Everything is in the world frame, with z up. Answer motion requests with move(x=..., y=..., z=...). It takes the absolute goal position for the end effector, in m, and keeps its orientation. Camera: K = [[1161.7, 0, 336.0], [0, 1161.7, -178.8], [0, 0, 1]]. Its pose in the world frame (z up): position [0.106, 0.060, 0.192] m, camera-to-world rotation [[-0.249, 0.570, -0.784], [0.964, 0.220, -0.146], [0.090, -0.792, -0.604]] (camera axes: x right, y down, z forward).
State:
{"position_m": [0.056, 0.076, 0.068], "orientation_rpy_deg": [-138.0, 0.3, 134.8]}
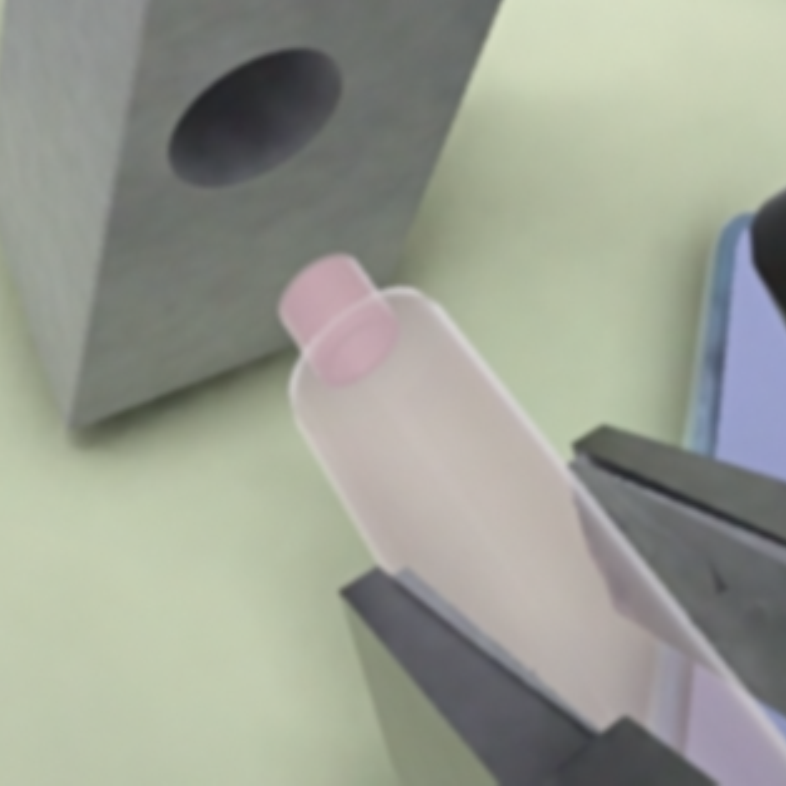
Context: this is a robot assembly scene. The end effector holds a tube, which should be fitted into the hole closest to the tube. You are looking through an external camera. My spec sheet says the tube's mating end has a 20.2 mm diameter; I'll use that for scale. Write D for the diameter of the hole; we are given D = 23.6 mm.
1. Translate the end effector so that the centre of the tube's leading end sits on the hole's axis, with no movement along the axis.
move(x=0.056, y=0.076, z=0.080)
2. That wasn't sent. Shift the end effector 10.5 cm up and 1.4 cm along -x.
move(x=0.042, y=0.076, z=0.173)
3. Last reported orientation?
[-138.0, 0.3, 134.8]
